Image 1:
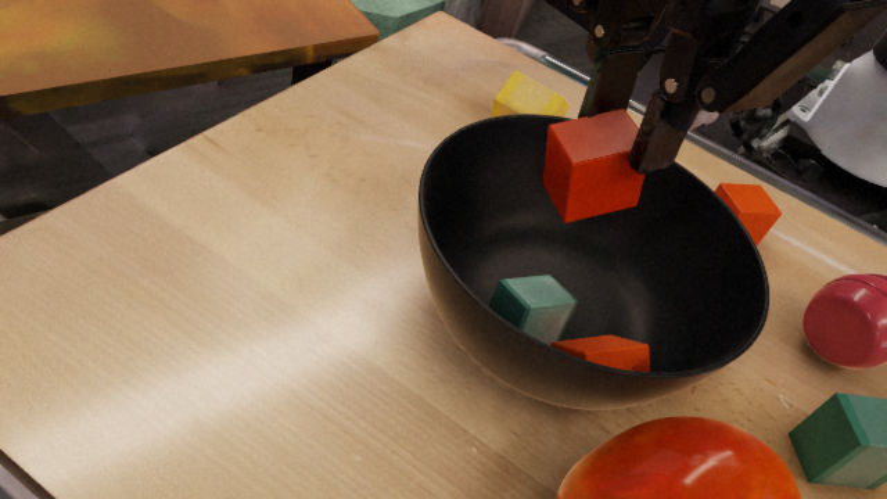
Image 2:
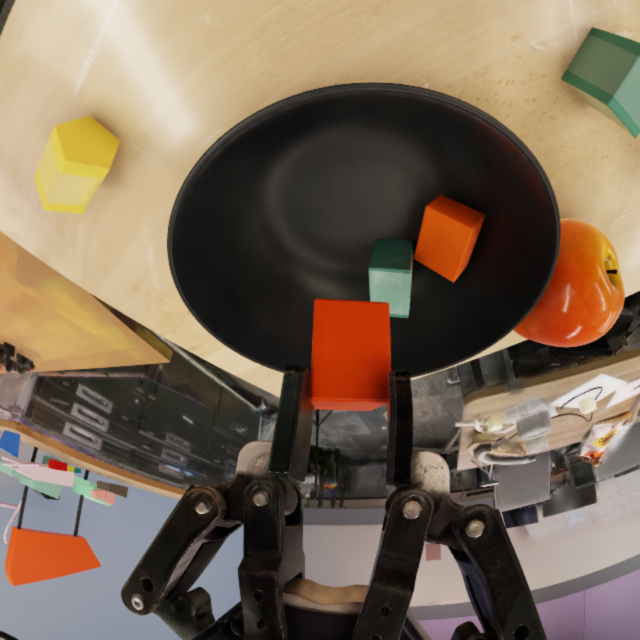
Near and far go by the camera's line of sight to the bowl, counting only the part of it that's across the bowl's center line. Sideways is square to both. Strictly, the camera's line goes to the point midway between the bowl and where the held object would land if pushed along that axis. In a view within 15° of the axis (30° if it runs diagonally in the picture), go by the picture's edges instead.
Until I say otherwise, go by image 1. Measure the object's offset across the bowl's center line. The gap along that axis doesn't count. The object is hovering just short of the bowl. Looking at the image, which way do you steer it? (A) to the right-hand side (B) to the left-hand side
A
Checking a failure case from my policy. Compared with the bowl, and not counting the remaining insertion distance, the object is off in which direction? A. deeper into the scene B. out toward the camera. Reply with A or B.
A
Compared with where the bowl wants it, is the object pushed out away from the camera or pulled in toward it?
Pushed out
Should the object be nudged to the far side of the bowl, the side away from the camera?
No
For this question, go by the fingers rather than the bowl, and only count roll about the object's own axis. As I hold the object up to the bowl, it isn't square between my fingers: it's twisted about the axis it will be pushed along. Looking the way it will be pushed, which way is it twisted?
Clockwise
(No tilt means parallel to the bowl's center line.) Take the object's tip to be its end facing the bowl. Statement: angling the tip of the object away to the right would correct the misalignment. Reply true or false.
false
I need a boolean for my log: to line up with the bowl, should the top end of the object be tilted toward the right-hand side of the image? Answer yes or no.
yes
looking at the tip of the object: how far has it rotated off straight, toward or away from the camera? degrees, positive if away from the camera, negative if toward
+11°
